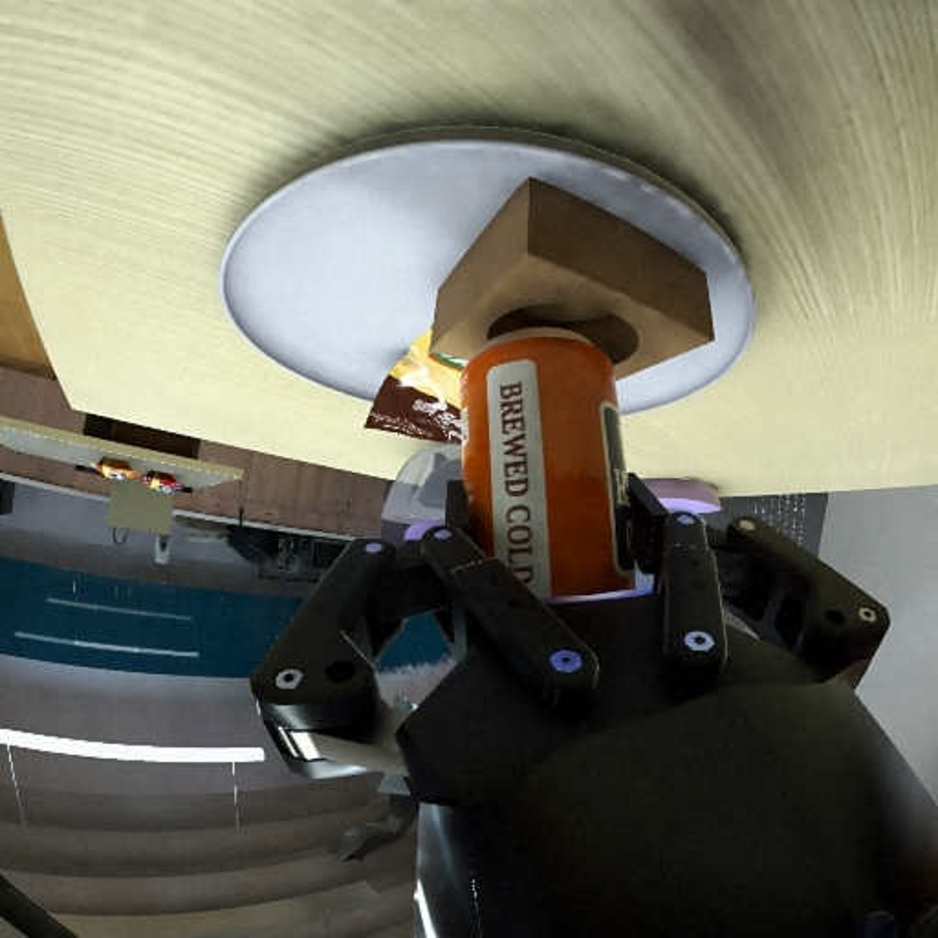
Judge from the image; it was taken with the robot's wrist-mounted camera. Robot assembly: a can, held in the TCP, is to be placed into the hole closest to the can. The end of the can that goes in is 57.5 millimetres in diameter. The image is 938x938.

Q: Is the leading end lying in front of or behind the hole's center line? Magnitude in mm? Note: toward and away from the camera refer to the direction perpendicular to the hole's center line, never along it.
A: Behind, 2 mm
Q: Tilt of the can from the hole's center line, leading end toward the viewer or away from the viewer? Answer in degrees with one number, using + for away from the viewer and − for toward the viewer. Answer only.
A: 2.7
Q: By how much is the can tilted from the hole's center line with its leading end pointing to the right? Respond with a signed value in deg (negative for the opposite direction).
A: -7.6
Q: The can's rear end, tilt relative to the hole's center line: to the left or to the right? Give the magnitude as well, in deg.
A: Right, 7.6°
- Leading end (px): (534, 357)
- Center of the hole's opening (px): (563, 342)
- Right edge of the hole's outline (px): (637, 347)
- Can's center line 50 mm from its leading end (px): (545, 486)
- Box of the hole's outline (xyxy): [487, 303, 639, 371]
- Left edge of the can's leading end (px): (473, 362)
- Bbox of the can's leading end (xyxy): [473, 325, 595, 382]
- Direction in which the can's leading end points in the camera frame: [-0.03, -0.97, 0.24]
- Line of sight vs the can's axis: 62.9°
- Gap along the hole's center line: 6 mm
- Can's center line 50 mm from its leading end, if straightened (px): (526, 487)
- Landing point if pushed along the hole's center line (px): (535, 342)
